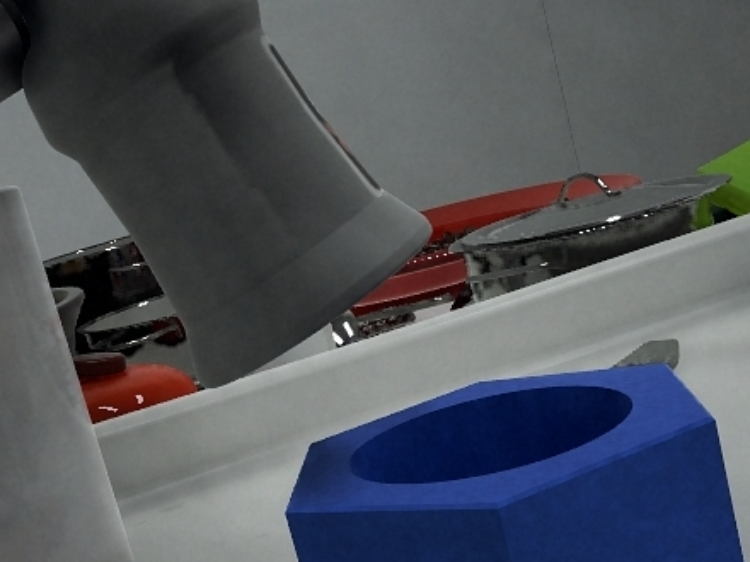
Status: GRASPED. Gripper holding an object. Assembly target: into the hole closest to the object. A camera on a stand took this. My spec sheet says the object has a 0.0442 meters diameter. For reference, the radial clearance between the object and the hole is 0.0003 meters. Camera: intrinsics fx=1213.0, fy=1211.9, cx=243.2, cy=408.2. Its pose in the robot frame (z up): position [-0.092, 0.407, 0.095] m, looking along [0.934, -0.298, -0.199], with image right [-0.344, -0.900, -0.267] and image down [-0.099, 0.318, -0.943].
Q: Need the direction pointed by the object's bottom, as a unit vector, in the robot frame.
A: [-0.14, -0.31, -0.94]
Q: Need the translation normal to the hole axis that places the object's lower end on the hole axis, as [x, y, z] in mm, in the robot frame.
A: [-13.1, -17.0, 0.0]
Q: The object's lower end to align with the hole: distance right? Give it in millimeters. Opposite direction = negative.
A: +21.0
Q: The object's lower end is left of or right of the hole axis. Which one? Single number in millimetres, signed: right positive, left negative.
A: -21.0
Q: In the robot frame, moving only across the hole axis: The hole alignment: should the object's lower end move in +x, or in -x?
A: -x
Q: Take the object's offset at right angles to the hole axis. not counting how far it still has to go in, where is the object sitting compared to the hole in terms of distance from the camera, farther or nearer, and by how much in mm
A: farther, 4.5 mm
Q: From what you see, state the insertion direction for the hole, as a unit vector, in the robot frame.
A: [0.00, 0.00, -1.00]
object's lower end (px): (317,310)
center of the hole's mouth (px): (486,431)
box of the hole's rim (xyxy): [348, 385, 632, 483]
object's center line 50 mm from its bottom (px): (133,44)
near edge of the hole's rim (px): (505,470)
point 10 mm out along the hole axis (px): (471,371)
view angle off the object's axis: 83°
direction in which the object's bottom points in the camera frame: [0.58, 0.80, 0.15]
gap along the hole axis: 24.9 mm
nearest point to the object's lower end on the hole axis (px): (449,279)
